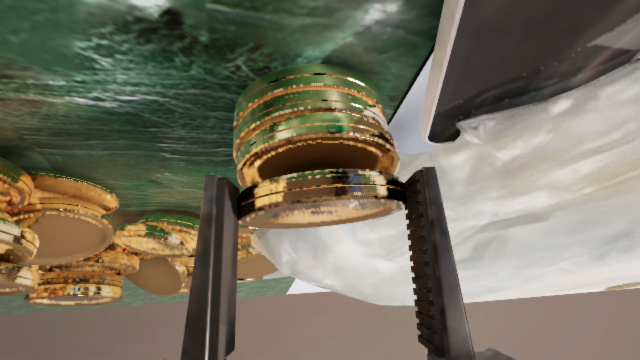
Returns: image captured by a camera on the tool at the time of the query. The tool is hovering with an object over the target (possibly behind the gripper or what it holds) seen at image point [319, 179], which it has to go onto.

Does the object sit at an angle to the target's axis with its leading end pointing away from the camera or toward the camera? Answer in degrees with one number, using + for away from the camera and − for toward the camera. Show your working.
If it were straight, the object would be seen about 68° from end-on
It's seen about 77° from end-on
Its back end leans 77 - 68 = 9° away from the camera, so its leading end points toward the camera
Answer: -9
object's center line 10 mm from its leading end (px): (322, 214)
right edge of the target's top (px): (399, 171)
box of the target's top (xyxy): [237, 134, 400, 207]
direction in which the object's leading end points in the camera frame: [-0.09, -0.96, 0.26]
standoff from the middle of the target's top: 6.8 mm
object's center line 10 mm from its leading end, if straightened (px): (322, 213)
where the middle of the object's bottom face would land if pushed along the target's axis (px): (319, 179)
